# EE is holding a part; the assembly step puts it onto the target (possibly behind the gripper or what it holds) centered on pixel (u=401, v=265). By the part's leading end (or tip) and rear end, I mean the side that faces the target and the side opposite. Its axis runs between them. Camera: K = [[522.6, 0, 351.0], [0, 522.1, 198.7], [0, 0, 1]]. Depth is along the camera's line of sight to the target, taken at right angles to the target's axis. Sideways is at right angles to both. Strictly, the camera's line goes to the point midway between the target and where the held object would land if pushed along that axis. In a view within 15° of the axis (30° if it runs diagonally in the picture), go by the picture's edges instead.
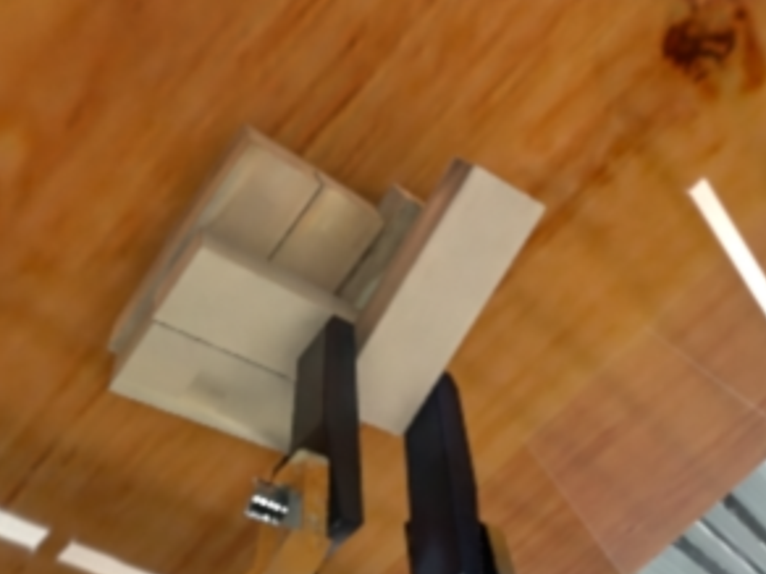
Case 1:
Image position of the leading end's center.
(419, 286)

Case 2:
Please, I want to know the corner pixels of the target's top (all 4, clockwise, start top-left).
(408, 196), (465, 231), (396, 327), (337, 299)

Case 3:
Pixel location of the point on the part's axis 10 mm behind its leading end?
(430, 301)

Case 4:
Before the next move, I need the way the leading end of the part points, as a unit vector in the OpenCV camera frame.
[-0.18, -0.24, 0.95]

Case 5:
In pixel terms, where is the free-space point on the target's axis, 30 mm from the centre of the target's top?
(440, 315)

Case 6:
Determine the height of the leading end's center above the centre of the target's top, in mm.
17.3

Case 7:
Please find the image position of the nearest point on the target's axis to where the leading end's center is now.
(422, 292)

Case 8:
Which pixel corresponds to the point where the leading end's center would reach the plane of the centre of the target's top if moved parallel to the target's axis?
(399, 259)

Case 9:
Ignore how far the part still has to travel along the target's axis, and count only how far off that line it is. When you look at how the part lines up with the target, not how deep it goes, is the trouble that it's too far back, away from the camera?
No

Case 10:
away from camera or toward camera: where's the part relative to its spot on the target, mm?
toward camera, 2.2 mm

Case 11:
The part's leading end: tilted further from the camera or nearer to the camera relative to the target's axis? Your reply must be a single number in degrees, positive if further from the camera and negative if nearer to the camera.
+8

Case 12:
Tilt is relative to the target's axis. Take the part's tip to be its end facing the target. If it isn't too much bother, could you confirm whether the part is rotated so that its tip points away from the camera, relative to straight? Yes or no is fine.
Yes

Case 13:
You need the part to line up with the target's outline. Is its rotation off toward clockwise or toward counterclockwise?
It's off toward counterclockwise.
